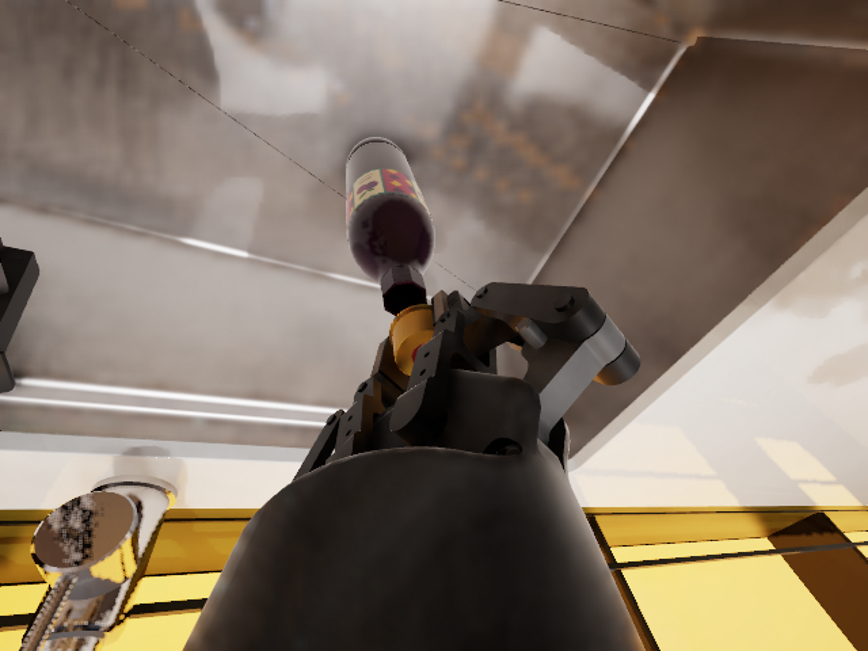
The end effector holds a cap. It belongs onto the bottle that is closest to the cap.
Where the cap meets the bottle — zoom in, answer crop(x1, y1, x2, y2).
crop(330, 260, 480, 410)
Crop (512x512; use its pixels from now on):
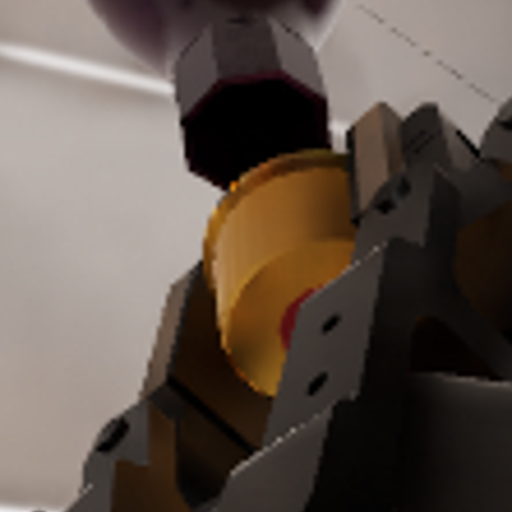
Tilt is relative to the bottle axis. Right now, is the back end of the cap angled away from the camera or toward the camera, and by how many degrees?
Toward the camera, 9 degrees
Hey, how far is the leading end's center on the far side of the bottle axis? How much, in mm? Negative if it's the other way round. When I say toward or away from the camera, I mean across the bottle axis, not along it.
2.6
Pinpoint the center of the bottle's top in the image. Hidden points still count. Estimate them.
(257, 135)
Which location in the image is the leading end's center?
(312, 247)
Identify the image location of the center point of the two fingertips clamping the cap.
(320, 253)
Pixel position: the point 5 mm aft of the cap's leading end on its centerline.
(316, 266)
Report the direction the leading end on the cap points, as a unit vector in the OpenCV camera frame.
[-0.15, -0.52, 0.84]
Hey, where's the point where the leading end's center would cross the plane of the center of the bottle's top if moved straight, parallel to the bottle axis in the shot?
(287, 142)
